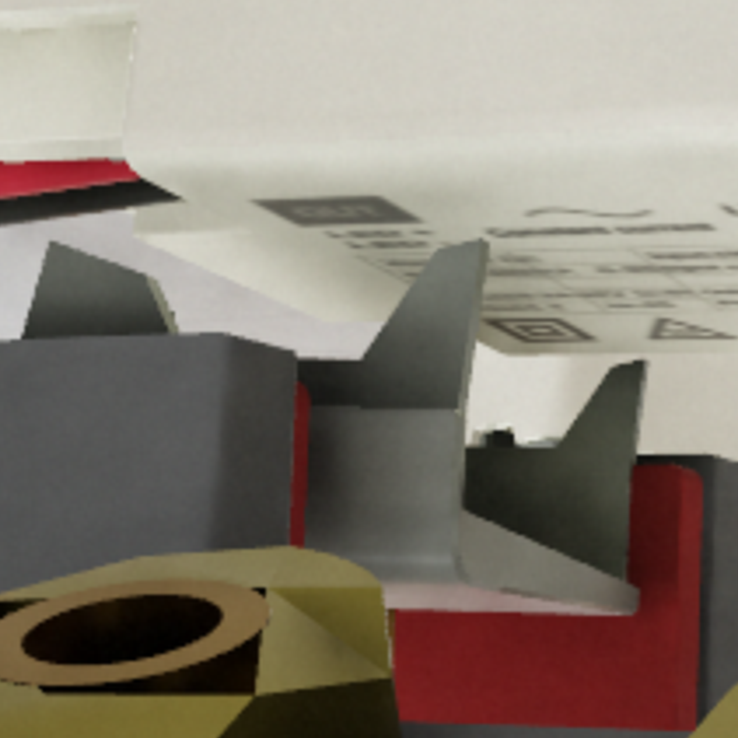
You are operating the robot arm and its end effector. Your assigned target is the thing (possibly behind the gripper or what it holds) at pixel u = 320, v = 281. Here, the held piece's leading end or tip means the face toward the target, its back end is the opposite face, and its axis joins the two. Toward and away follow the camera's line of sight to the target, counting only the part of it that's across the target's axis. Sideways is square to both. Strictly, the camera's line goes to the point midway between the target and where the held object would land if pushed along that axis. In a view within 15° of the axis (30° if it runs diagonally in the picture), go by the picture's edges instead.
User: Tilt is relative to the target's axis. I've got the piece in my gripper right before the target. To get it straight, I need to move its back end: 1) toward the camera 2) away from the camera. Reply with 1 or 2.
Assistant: 1
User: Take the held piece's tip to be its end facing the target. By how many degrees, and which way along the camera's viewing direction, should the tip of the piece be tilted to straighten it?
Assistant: 3° away from the camera
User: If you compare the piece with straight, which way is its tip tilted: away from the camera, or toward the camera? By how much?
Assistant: Toward the camera, 3 degrees
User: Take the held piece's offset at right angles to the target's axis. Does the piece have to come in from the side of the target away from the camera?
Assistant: No
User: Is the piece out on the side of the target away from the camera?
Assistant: No
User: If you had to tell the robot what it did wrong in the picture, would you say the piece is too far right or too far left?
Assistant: I'd say it's too far right.
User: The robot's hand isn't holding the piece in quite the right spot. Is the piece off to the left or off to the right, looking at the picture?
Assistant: It's off to the right.
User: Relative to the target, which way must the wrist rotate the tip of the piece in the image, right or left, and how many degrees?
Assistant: Right, 2 degrees
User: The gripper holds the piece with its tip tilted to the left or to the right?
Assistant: The tip is tilted to the left.
